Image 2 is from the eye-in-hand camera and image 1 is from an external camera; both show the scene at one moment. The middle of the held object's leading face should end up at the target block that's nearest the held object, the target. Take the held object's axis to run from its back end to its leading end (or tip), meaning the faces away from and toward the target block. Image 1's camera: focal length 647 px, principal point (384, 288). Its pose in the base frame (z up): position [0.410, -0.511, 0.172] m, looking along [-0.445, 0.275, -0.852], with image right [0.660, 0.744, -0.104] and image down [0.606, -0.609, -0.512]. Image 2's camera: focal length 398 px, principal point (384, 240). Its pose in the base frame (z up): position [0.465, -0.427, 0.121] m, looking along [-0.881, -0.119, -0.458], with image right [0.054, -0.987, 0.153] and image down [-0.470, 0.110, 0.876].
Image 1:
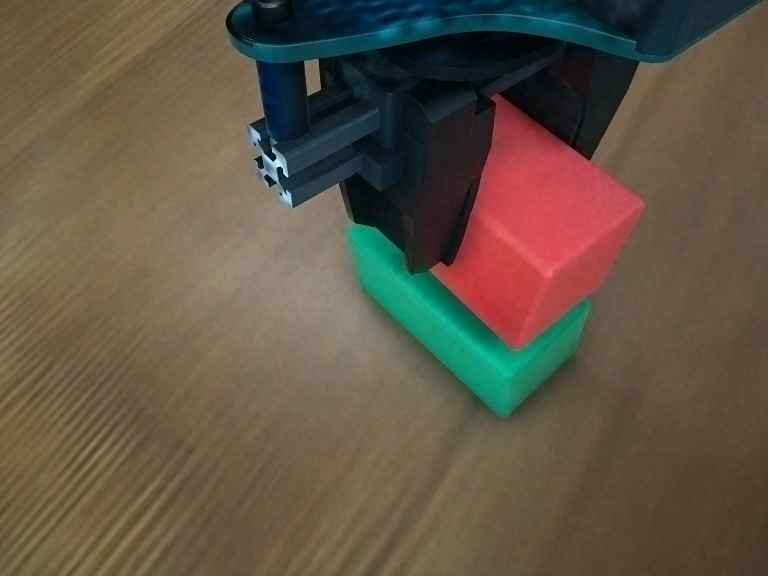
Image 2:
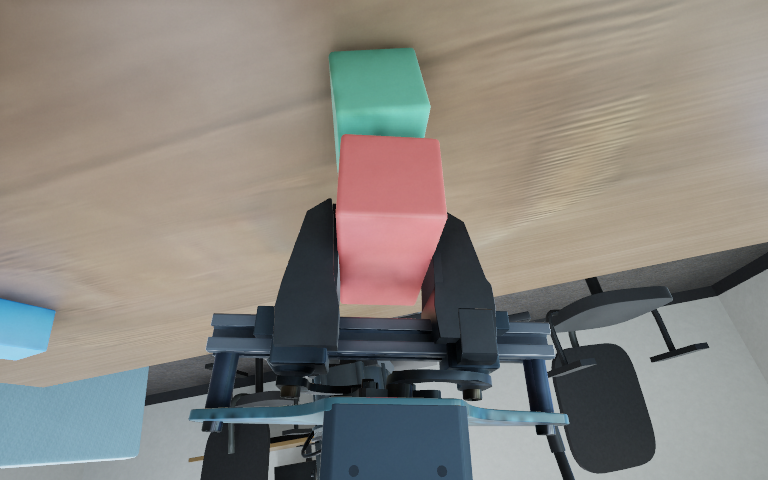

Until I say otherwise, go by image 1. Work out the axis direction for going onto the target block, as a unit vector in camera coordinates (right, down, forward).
[0.10, 0.51, 0.85]
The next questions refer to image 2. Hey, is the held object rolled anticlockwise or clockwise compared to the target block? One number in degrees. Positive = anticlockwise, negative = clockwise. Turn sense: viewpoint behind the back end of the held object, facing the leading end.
-1
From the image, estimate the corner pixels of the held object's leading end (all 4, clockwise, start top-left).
(340, 131), (440, 136), (412, 242), (343, 239)
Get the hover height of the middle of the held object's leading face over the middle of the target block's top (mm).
11.9
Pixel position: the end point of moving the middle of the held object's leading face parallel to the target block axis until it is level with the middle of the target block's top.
(378, 170)
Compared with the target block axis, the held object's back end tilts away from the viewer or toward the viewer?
toward
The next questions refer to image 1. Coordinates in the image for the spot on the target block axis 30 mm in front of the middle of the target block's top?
(461, 189)
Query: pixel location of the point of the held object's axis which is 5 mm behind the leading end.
(468, 222)
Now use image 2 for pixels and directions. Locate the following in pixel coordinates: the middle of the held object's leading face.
(383, 197)
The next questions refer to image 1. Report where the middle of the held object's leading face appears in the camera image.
(465, 235)
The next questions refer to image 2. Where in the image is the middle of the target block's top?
(380, 171)
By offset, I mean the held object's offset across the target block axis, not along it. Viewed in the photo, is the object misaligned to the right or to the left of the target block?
Left
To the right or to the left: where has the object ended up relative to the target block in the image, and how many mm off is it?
To the left, 0.7 mm
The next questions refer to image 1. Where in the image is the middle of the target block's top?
(462, 263)
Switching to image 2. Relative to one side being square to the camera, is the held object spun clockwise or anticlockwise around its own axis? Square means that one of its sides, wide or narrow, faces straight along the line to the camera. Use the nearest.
clockwise
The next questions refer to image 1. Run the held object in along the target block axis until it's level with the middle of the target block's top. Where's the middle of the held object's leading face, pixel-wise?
(465, 262)
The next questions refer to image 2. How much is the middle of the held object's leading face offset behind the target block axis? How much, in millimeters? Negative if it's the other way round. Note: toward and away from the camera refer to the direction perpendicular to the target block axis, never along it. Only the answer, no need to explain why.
-0.6
